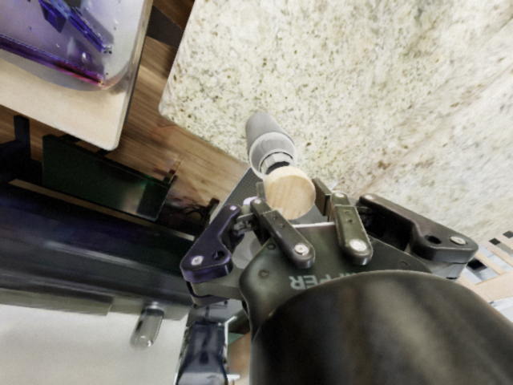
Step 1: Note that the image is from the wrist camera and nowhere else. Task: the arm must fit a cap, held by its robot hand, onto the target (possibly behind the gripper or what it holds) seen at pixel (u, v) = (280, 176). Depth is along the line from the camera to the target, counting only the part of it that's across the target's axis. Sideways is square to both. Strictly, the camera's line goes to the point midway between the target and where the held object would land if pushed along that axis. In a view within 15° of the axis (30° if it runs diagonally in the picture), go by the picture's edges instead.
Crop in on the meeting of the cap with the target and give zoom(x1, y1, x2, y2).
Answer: zoom(230, 130, 330, 230)
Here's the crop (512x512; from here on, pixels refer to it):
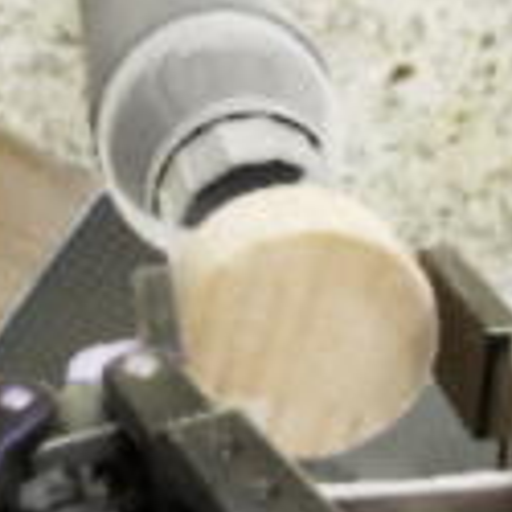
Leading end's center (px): x=284, y=299
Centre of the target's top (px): x=259, y=237
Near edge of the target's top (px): x=227, y=159
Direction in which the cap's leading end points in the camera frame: [-0.03, -0.43, 0.90]
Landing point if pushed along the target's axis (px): x=259, y=239

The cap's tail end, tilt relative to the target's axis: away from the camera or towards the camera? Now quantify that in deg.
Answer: Towards, 9.4°
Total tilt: 9.4°
